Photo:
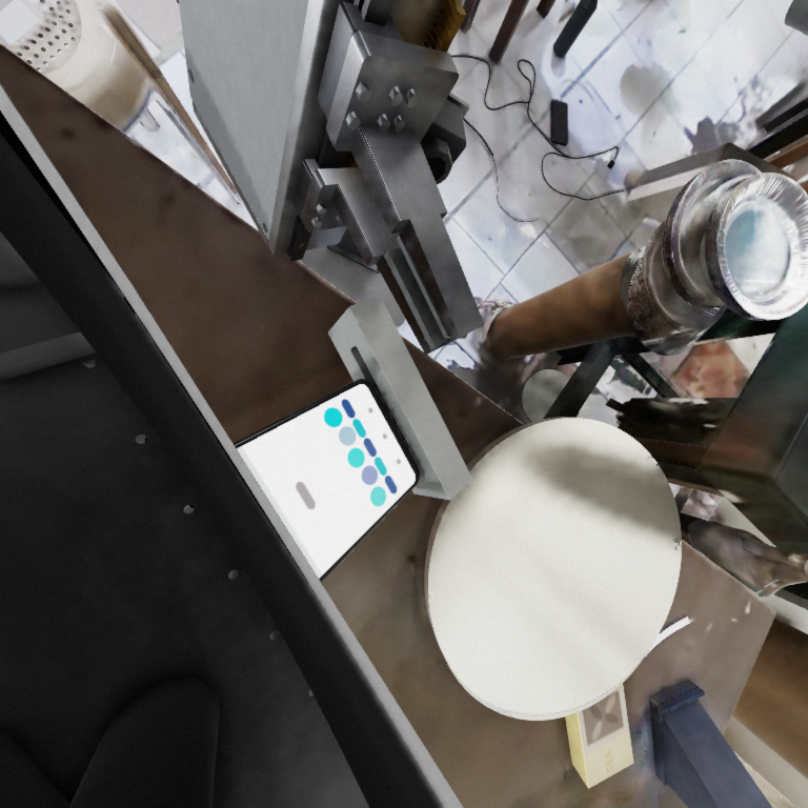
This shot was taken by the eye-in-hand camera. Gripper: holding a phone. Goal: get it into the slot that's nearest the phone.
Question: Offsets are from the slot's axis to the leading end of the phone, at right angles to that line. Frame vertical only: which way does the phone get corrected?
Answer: Toward the top
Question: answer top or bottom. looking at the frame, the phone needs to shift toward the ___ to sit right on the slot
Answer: top
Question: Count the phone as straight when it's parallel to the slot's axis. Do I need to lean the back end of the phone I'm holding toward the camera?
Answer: No.
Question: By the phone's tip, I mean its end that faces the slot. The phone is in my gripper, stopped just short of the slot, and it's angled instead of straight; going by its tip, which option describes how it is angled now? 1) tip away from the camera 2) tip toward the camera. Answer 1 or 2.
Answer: 1
